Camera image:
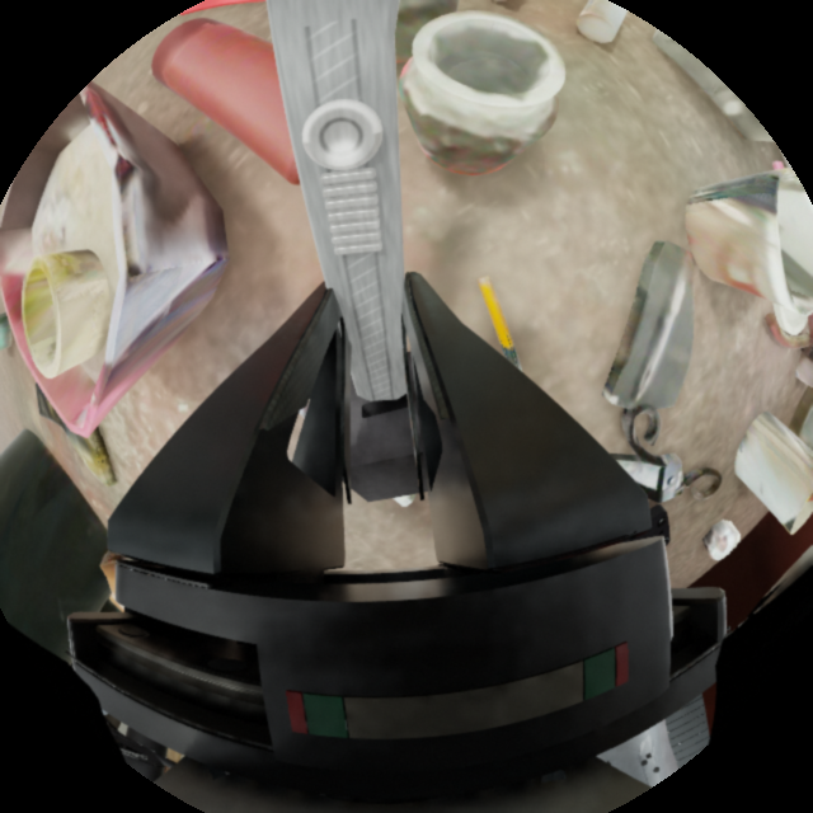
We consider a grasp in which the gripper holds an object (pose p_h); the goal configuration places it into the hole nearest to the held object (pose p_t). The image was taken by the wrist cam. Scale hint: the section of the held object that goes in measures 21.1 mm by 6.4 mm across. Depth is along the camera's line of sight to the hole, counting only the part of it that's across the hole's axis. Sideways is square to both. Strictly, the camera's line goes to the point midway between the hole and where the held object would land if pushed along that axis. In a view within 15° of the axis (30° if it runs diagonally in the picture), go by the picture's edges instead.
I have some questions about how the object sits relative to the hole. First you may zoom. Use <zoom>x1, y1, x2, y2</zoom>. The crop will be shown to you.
<zoom>260, 230, 470, 440</zoom>
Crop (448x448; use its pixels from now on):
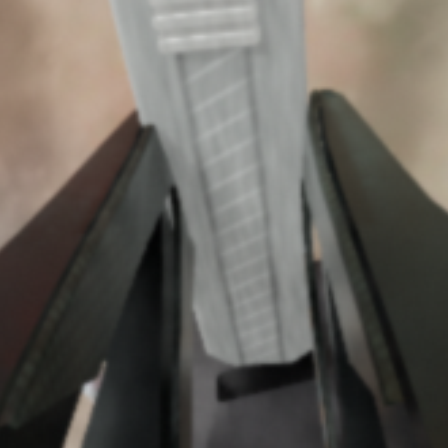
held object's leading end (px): (263, 352)
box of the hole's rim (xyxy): [216, 346, 323, 403]
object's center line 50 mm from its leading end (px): (234, 161)
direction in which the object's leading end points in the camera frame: [0.02, 0.49, 0.87]
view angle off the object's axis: 32°
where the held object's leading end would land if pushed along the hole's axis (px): (268, 362)
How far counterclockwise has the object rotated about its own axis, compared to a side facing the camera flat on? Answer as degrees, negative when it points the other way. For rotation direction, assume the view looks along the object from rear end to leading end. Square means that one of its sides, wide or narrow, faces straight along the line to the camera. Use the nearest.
-6
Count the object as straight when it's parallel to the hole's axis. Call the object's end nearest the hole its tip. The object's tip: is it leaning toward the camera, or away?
away
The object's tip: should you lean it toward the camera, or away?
toward
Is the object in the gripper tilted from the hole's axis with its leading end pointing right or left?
left
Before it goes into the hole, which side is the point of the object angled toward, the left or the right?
It's angled toward the left.
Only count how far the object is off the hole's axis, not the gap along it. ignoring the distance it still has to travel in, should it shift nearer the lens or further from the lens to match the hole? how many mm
nearer the lens, 2.8 mm
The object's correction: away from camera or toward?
Toward the camera.
